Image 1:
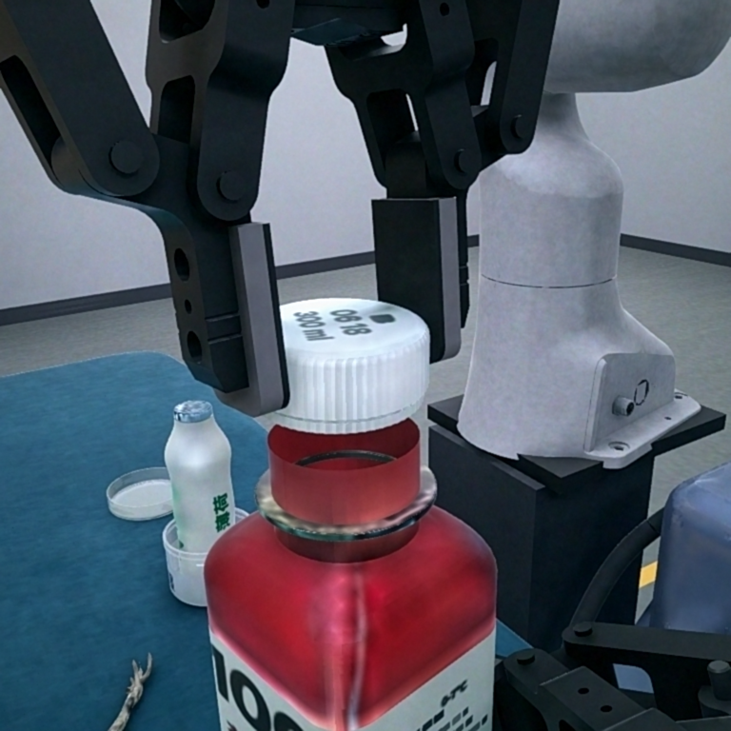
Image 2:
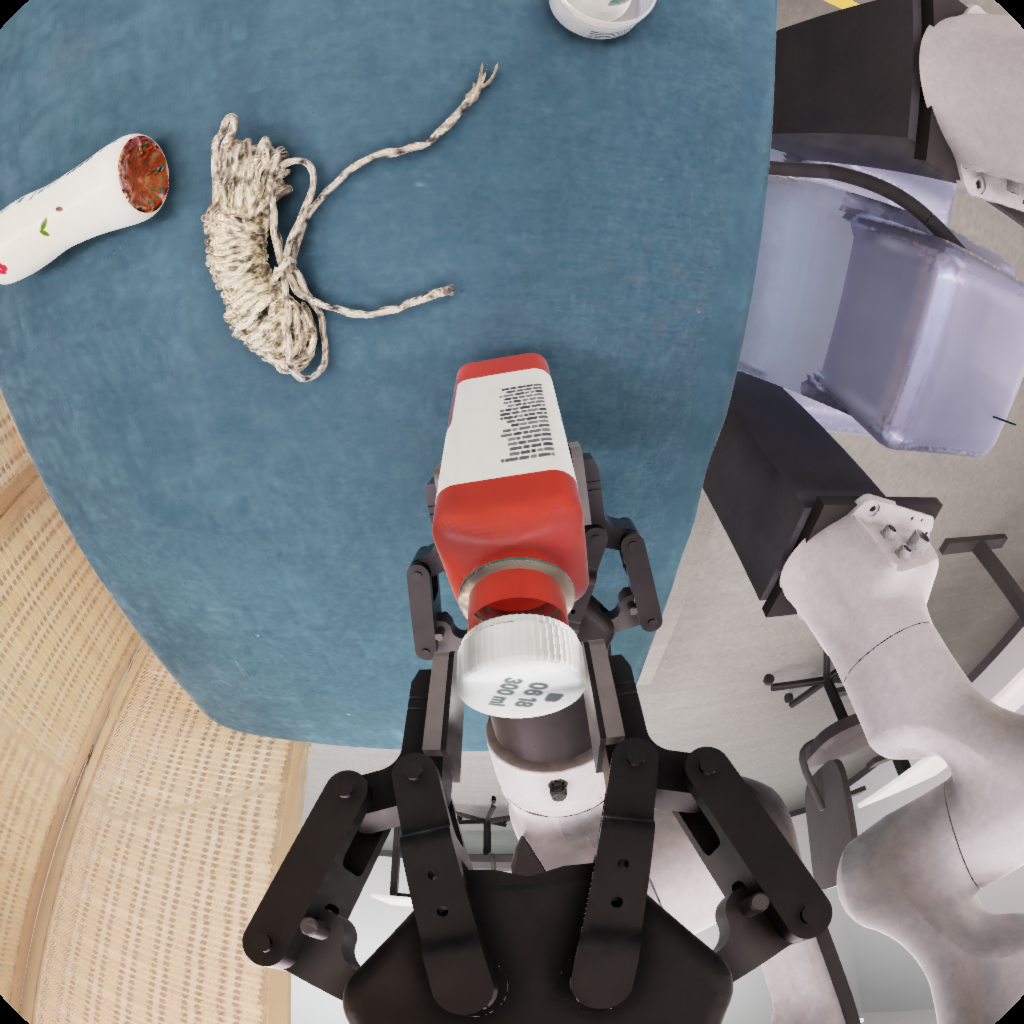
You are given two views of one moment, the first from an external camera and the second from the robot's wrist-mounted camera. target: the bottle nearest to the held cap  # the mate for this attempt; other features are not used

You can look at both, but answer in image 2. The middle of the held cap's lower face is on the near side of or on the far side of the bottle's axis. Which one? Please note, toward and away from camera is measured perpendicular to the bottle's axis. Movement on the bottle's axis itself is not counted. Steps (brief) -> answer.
Image 2: leading end at (519,647), bottle at (516,601)
Image 1: leading end at (338,395), bottle at (345,483)
Let g be the gap along the axis, d the offset away from image 2's camera, and s the offset to the right in image 2
s ≈ 0.2 mm
In image 2 it looks 15.3 mm out along the axis: 0.76 g + 0.65 d = 15.3
In image 1 it looks 19.9 mm out along the axis: 0.87 g - 0.41 d + 0.26 s = 19.9
Solving: g = 21.9 mm, d = -2.0 mm
=> near side
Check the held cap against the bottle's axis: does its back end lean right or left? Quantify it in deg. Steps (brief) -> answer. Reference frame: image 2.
Leading end at (519,647)
10 mm back along its center line: (521,673)
If it were straight, that would be at (520,673)
The difference has a component of 0.2 px right
At about 3.15 px/mm, that's 0.2 / 3.15 = 0.1 mm
Its back end leans asin(0.1 / 10) = 1° that way, so its leading end points left
=> right, 1°
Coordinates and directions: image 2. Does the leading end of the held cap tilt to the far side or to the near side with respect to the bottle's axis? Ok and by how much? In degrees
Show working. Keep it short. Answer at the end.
If it were straight, the held cap would be seen about 55° from end-on
It's seen about 58° from end-on
Its back end leans 58 - 55 = 3° to the far side, so its leading end points to the near side
=> near side, 3°
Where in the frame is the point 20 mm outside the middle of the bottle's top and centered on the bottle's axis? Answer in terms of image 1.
(342,405)
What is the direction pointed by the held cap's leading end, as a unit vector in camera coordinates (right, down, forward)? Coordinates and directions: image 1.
[0.00, 0.93, 0.38]
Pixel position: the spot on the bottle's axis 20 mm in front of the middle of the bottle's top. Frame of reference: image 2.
(519,646)
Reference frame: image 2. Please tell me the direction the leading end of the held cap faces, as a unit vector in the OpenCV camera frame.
[-0.04, -0.66, 0.75]
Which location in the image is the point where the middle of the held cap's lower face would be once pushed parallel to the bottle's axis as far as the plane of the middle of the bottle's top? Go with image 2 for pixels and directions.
(517,598)
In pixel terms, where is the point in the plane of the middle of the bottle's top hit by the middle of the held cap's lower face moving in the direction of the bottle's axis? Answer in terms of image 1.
(341,480)
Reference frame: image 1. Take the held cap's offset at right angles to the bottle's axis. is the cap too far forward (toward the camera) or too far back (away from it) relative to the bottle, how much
too far back, 1.9 mm
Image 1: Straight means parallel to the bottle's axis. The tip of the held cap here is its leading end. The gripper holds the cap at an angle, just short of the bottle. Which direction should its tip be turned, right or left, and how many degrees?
Right, 2 degrees
